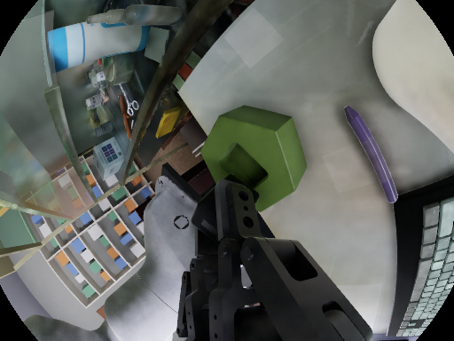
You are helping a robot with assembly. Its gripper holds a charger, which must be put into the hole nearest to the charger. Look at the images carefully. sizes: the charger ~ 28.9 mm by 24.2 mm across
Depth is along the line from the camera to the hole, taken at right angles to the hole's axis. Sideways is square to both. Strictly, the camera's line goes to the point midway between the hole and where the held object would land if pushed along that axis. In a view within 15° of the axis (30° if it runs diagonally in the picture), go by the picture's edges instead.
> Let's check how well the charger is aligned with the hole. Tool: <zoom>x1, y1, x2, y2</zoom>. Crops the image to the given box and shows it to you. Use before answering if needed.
<zoom>160, 110, 300, 250</zoom>
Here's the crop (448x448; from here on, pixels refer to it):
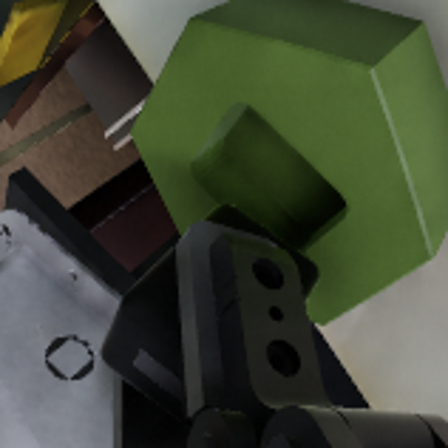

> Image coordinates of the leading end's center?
[255, 262]

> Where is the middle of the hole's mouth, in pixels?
[263, 188]

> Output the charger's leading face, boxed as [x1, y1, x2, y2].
[192, 195, 325, 322]

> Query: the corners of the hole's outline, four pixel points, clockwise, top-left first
[238, 94], [355, 209], [283, 268], [185, 170]

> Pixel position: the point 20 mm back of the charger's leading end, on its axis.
[216, 310]

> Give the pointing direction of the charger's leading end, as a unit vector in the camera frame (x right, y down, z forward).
[0.46, -0.42, 0.78]

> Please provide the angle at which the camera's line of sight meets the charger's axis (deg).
41

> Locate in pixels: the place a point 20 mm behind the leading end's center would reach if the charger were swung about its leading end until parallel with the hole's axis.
[206, 314]

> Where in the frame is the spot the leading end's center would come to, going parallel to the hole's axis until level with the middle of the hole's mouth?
[267, 248]

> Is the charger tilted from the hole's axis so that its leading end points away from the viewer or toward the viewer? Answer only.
Away

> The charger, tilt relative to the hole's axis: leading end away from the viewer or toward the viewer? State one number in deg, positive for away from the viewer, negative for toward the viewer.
10

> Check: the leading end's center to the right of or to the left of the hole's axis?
Right

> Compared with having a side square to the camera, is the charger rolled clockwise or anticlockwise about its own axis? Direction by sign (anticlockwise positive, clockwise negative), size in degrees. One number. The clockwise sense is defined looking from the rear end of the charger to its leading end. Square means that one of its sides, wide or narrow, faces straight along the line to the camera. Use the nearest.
3

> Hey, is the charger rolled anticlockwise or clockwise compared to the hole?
Anticlockwise

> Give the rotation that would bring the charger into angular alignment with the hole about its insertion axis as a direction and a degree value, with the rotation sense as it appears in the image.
clockwise 10 deg

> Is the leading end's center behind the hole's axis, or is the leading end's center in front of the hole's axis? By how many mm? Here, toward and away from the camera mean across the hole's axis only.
13.9 mm behind

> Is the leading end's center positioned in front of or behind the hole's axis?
Behind
